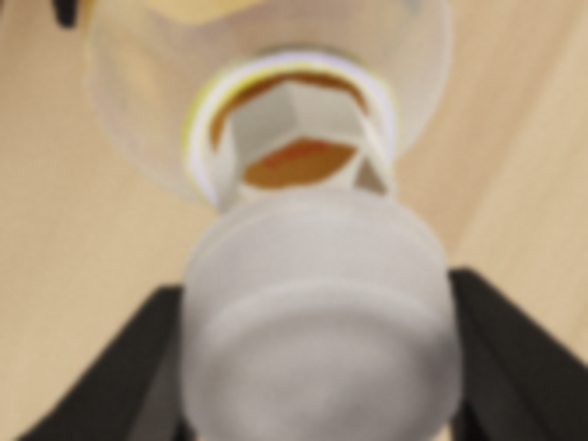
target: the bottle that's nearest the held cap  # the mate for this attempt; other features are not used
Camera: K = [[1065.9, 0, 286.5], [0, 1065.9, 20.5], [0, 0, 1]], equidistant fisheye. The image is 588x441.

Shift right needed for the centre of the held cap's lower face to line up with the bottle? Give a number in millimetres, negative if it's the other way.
2.0
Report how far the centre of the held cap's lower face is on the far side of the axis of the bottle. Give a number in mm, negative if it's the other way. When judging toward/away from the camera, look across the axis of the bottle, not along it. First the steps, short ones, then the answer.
Leading end at (316, 295), bottle at (309, 203)
Gap along the axis ≈ 24.7 mm
Pushed straight on, it lands at (286, 174)
Its miss has a component of 34.2 px towards the camera
Scale that way ≈ 6.25 px/mm
Offset = 34.2 / 6.25 = 5.5 mm
So: -5.5
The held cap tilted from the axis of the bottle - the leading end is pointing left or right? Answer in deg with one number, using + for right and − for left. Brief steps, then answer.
Leading end at (316, 295)
10 mm back along its center line: (320, 357)
If it were straight, that would be at (331, 356)
The difference has a component of 11.2 px left
At about 9.76 px/mm, that's 11.2 / 9.76 = 1.1 mm
Its tail end leans asin(1.1 / 10) = 6° that way, so its leading end points right
So: 6
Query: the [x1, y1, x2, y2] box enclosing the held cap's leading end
[180, 183, 451, 391]
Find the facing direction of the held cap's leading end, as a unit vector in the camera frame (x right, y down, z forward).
[-0.02, -0.42, 0.91]
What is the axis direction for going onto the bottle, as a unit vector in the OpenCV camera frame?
[-0.14, -0.42, 0.90]
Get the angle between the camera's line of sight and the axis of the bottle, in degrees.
36°
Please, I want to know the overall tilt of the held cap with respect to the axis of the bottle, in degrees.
7°
